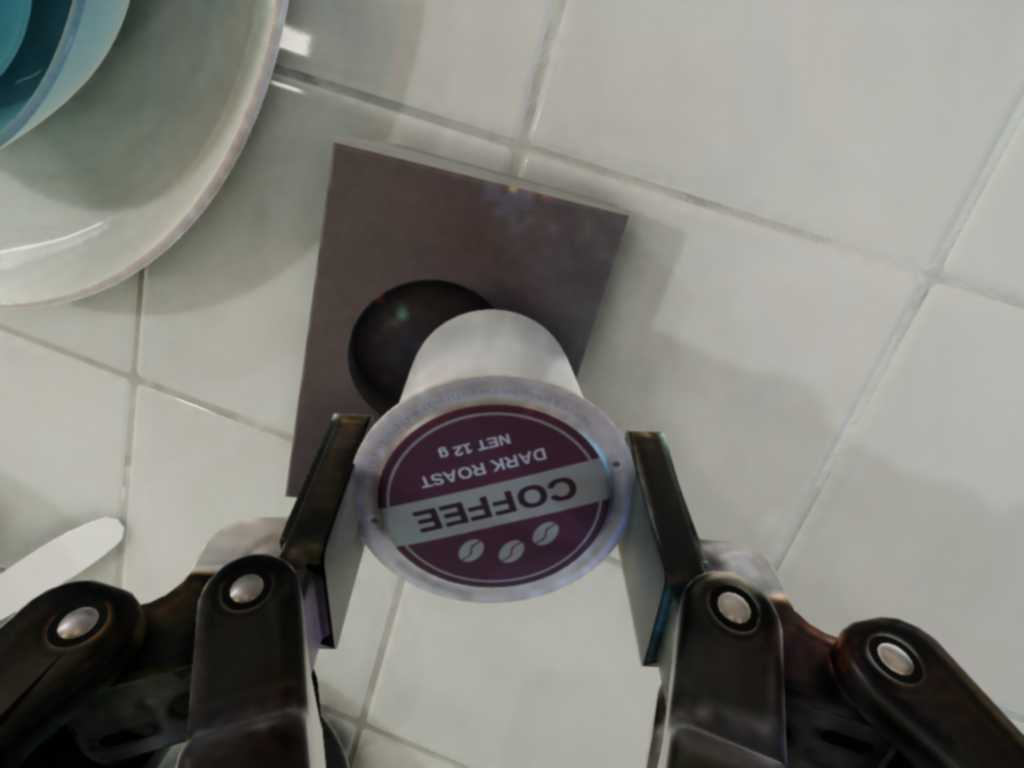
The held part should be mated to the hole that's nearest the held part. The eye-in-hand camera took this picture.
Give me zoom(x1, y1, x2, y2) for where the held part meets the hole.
zoom(100, 160, 620, 680)
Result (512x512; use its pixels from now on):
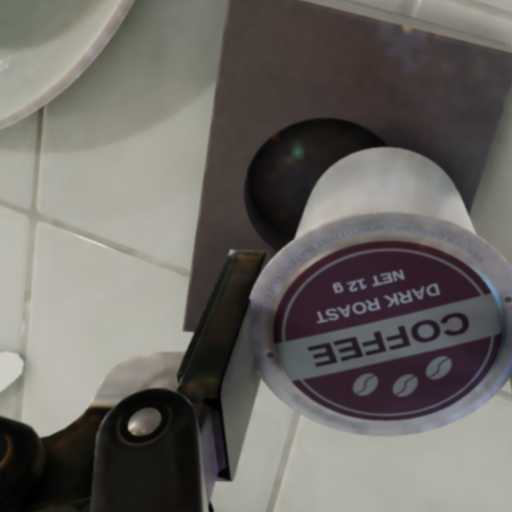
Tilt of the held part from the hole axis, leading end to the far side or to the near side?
Near side
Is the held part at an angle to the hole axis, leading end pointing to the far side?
No
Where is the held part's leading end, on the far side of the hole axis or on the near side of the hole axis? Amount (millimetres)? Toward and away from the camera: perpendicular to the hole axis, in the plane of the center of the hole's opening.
5 mm to the far side
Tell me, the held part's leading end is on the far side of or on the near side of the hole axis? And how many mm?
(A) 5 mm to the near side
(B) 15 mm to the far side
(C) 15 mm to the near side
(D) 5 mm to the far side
D
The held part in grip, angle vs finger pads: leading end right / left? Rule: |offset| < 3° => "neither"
neither
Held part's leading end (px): (385, 216)
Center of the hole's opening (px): (326, 195)
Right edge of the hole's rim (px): (404, 180)
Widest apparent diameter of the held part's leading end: 153 px
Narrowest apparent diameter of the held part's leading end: 134 px
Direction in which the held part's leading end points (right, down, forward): [-0.04, -0.48, 0.87]
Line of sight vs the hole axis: 23°
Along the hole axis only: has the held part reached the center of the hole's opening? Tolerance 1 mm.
No
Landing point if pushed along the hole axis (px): (381, 202)
